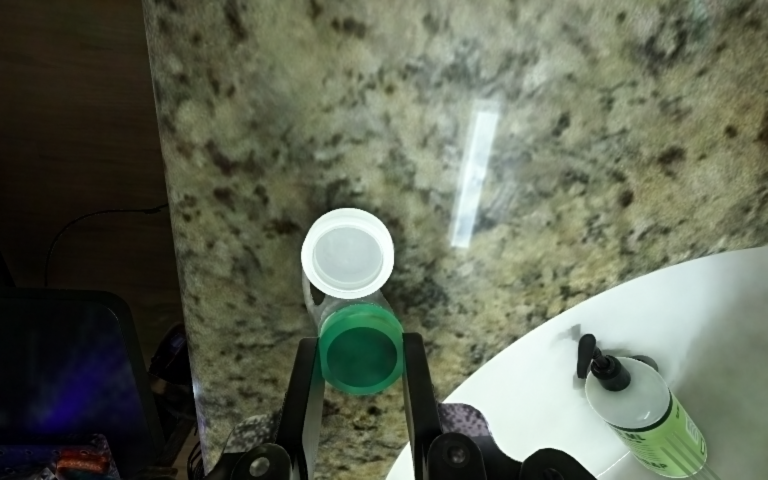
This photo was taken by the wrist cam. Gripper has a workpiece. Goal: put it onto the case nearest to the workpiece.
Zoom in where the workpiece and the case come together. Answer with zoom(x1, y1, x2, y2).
zoom(270, 280, 440, 450)
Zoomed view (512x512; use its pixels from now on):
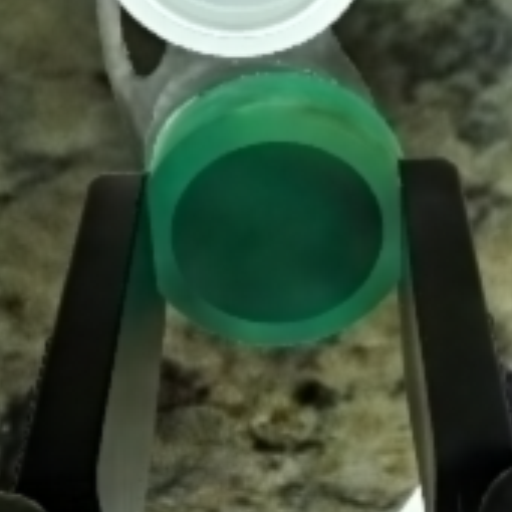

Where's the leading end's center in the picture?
(278, 187)

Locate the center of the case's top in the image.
(251, 165)

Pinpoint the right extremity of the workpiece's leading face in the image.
(406, 191)

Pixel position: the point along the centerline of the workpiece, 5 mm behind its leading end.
(278, 212)

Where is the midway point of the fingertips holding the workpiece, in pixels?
(279, 234)

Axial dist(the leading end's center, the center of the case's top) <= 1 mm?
No

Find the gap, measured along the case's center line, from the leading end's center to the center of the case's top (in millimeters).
5.9 mm

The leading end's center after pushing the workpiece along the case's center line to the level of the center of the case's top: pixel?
(279, 155)

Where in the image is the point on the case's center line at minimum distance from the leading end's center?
(248, 197)

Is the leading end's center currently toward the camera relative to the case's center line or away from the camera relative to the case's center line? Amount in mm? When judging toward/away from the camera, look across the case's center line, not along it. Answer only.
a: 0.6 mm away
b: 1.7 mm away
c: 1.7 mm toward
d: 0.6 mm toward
c

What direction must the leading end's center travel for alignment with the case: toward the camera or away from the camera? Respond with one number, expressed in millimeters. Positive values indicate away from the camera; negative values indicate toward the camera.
1.7

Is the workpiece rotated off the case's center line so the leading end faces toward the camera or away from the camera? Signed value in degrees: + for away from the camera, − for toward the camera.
7

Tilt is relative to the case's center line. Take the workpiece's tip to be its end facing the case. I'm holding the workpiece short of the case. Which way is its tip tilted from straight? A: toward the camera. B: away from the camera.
B
